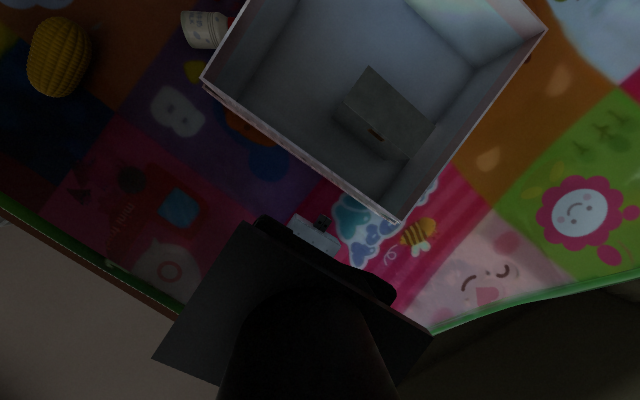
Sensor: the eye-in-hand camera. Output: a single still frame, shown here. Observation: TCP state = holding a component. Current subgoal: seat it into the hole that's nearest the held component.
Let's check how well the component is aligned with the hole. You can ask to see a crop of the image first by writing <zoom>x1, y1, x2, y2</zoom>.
<zoom>260, 120, 430, 290</zoom>
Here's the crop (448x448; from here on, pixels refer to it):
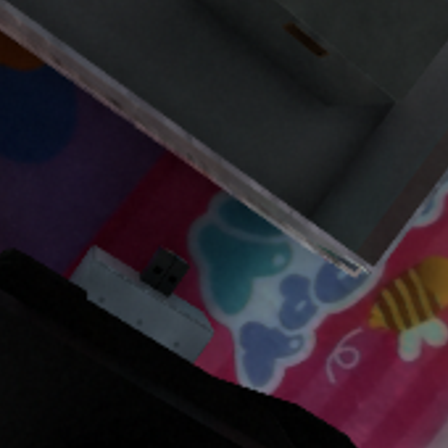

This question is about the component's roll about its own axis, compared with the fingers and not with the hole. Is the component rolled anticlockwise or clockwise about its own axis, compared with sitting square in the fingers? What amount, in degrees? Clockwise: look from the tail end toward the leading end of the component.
Hard to tell from this view: probably between 16.0 degrees clockwise and 19.0 degrees anticlockwise. I'd look again from closer, or from another side.

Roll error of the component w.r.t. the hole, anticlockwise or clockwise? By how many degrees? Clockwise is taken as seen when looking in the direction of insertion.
Hard to tell from this view: probably between 15.0 degrees clockwise and 20.0 degrees anticlockwise. A closer look or another angle would help.

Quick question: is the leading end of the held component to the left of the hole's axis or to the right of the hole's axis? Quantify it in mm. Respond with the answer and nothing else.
Right, 7.3 mm

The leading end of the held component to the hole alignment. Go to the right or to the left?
Left

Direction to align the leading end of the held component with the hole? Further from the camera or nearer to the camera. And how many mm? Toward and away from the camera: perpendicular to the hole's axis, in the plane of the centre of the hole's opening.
Can't tell exactly from this view: somewhere between 0.0 mm and 11.0 mm further. A closer look or another angle would help.

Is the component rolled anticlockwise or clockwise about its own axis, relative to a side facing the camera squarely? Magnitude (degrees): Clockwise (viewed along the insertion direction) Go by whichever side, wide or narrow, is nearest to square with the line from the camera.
Unclear from this view: probably between 30.0 degrees clockwise and 5.0 degrees anticlockwise. A closer look or another angle would help.
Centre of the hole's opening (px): (305, 40)
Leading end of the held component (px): (175, 255)
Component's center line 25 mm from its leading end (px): (133, 316)
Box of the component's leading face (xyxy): [159, 244, 191, 266]
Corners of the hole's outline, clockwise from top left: (283, 28), (292, 23), (327, 52), (317, 55)
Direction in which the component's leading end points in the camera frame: [0.56, -0.82, -0.08]
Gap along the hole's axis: 82.8 mm
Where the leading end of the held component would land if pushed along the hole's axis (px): (326, 48)
